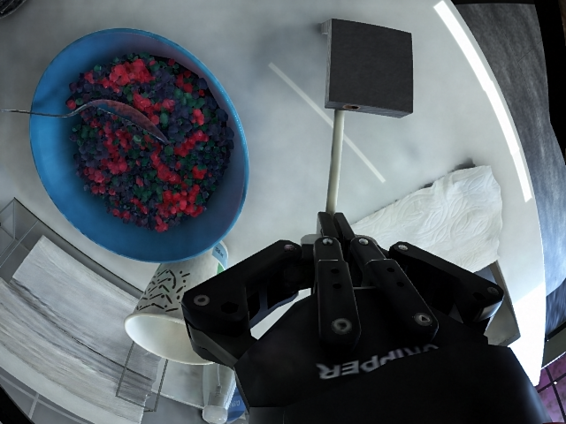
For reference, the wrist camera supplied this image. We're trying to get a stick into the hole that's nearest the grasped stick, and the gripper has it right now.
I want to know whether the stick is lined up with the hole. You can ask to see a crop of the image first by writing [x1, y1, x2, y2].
[270, 70, 370, 170]
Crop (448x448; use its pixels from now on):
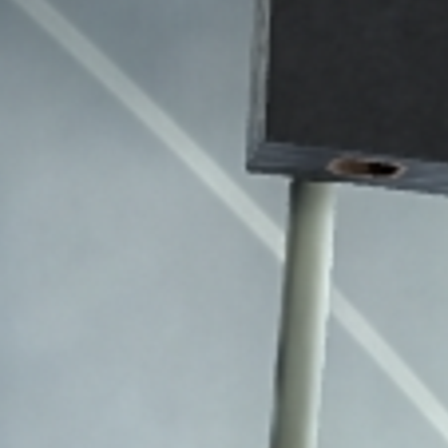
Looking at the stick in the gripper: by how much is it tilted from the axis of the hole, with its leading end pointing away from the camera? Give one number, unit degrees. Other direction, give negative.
-14
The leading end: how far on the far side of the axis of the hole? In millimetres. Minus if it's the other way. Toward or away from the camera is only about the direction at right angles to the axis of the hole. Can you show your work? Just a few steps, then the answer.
Leading end at [313, 178], hole at [365, 168]
Gap along the axis ≈ 0.6 mm
Pushed straight in, it lands at [313, 173]
Its miss has a component of 9.3 px further from the camera
Scale that way ≈ 1.83 px/mm
Offset = 9.3 / 1.83 = 5.1 mm
Answer: 5.1
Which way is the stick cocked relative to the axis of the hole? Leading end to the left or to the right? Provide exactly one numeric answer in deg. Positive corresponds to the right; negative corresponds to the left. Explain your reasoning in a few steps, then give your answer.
Leading end at [313, 178]
20 mm back along its center line: [301, 336]
If it were straight, that would be at [303, 338]
The difference has a component of 3.2 px to the left
At about 8.09 px/mm, that's 3.2 / 8.09 = 0.4 mm
Its back end leans asin(0.4 / 20) = 1° that way, so its leading end points to the right
Answer: 1
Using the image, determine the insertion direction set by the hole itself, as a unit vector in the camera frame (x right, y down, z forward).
[0.07, -0.98, -0.17]
